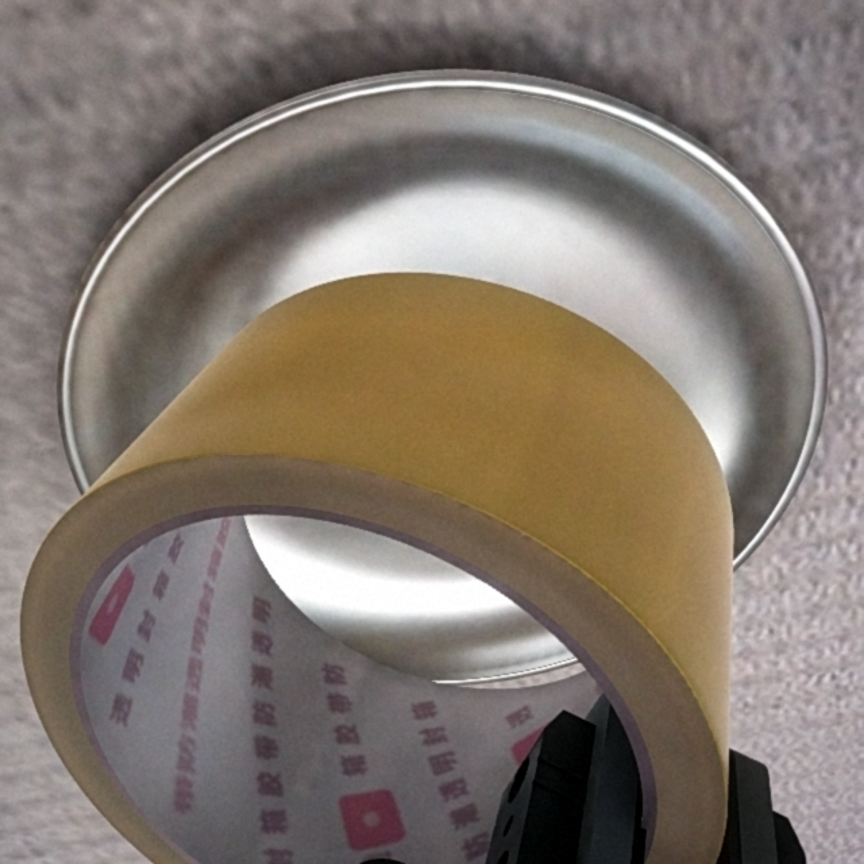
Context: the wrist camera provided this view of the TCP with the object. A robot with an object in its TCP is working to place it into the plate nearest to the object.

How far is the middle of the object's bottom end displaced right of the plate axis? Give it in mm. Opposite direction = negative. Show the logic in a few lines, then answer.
Leading end at x=445, y=522, plate at x=445, y=449
Gap along the axis ≈ 20.8 mm
Pushed straight in, it lands at x=440, y=444
Its miss has a component of 4.8 px left
Scale that way ≈ 5.43 px/mm
Offset = 4.8 / 5.43 = 0.9 mm
Answer: -0.9

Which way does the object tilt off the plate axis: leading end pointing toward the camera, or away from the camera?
Away

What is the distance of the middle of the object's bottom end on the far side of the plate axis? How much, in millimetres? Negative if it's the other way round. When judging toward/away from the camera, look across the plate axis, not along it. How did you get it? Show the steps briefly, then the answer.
Leading end at x=445, y=522, plate at x=445, y=449
Gap along the axis ≈ 20.8 mm
Pushed straight in, it lands at x=440, y=444
Its miss has a component of 5.1 px toward the camera
Scale that way ≈ 4.21 px/mm
Offset = 5.1 / 4.21 = 1.2 mm
Answer: -1.2

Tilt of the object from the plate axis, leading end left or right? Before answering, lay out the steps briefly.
Leading end at x=445, y=522
50 mm back along its center line: x=351, y=746
If it were straight, that would be at x=463, y=785
The difference has a component of 107.6 px left
At about 7.72 px/mm, that's 107.6 / 7.72 = 13.9 mm
Its tail end leans asin(13.9 / 50) = 16° that way, so its leading end points right
Answer: Right

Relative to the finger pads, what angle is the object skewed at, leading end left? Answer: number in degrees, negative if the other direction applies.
0

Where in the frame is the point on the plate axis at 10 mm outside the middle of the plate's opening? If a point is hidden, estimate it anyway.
x=448, y=484

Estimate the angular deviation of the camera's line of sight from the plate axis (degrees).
39°

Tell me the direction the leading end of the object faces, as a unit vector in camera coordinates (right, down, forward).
[0.25, -0.50, 0.83]
